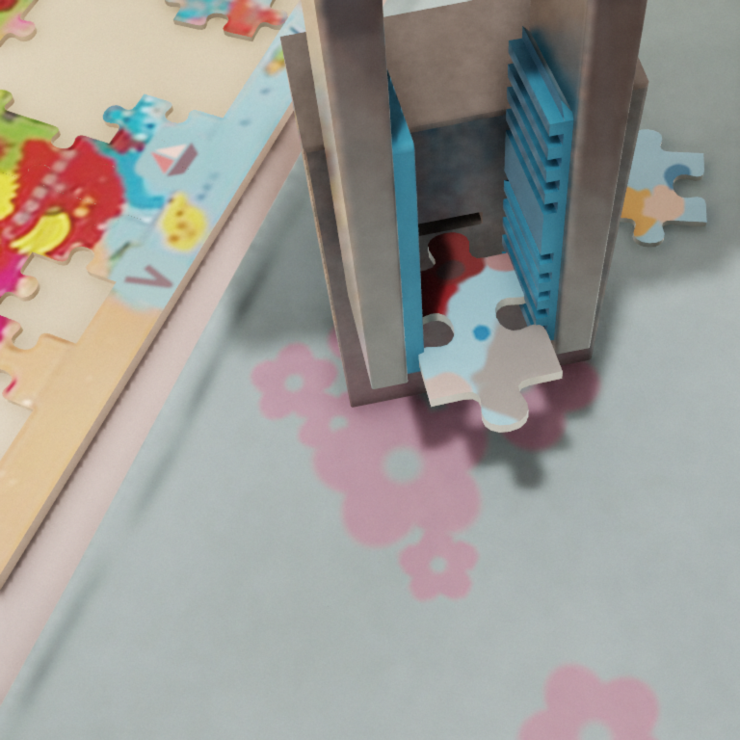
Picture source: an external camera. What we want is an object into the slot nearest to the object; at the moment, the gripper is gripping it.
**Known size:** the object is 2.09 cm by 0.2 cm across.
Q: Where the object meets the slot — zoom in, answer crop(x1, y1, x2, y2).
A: crop(350, 100, 710, 460)
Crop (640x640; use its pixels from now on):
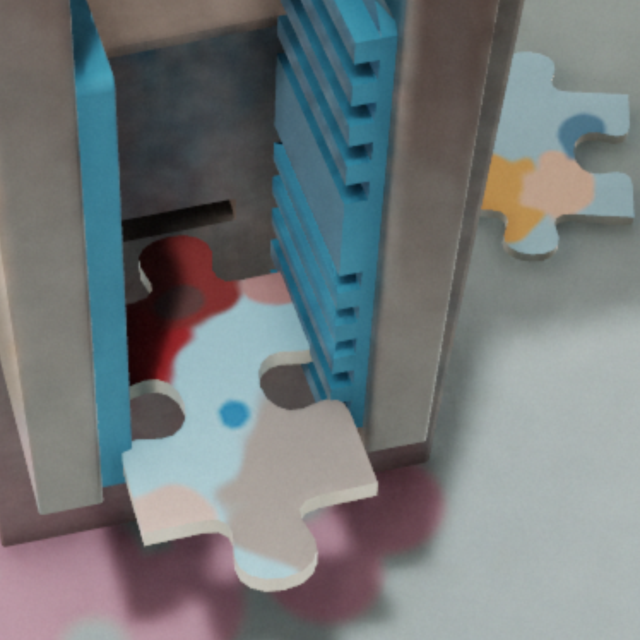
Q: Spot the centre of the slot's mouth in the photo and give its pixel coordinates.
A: (123, 231)
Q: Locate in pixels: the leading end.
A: (168, 242)
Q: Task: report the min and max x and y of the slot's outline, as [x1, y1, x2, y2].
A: [9, 198, 236, 263]
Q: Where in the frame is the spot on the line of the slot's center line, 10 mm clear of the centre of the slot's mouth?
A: (145, 314)
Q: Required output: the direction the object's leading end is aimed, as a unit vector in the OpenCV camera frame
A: [-0.19, -0.76, 0.62]
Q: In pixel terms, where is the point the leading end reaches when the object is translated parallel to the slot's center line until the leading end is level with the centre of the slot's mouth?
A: (165, 232)
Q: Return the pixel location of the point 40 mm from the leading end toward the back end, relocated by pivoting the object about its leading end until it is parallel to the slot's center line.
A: (268, 604)
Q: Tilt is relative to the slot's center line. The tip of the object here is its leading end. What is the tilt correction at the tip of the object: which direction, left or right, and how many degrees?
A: Right, 2°
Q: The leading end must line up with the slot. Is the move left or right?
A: Left
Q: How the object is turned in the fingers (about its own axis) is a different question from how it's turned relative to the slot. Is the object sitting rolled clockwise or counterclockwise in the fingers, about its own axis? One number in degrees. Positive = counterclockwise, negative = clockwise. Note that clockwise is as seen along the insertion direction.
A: 2
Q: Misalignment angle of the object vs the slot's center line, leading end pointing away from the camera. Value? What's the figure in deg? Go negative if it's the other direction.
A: 9
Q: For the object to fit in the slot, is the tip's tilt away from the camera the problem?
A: Yes
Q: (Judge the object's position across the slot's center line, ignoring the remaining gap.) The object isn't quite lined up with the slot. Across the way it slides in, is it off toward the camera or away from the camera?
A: away
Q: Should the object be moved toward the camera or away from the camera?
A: toward the camera
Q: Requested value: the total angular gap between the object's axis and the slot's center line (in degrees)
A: 9 deg
